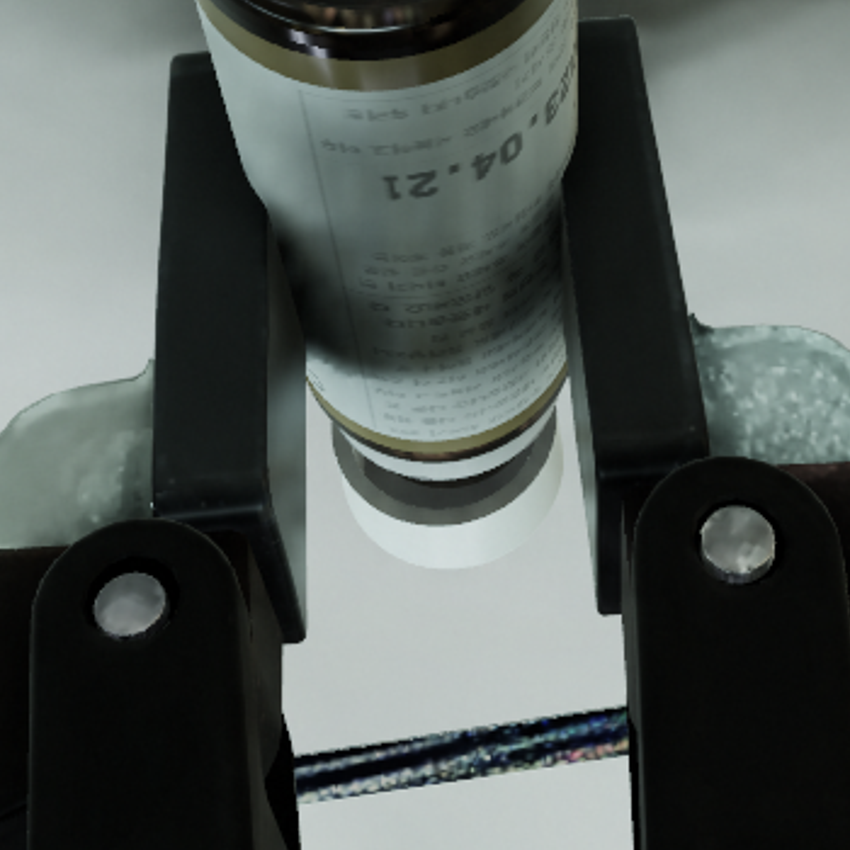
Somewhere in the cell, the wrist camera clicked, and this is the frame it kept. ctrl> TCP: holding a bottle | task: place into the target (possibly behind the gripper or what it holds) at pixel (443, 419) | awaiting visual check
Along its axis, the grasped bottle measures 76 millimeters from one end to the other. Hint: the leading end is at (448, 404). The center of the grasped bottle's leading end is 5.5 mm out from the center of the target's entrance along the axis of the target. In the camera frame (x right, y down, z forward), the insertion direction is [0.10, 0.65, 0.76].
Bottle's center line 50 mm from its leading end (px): (405, 105)
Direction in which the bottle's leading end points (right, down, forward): [0.05, 0.59, 0.80]
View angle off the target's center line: 29°
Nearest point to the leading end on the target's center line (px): (437, 391)
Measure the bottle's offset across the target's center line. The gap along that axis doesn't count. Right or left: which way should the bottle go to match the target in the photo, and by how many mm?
Left, 1 mm
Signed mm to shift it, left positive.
1 mm
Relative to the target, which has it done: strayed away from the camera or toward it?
toward
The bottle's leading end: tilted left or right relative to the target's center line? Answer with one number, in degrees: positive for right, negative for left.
-2
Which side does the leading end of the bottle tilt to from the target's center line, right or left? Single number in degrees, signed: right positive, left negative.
-2
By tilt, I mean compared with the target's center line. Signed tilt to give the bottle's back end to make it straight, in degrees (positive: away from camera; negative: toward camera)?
+5°
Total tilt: 5°
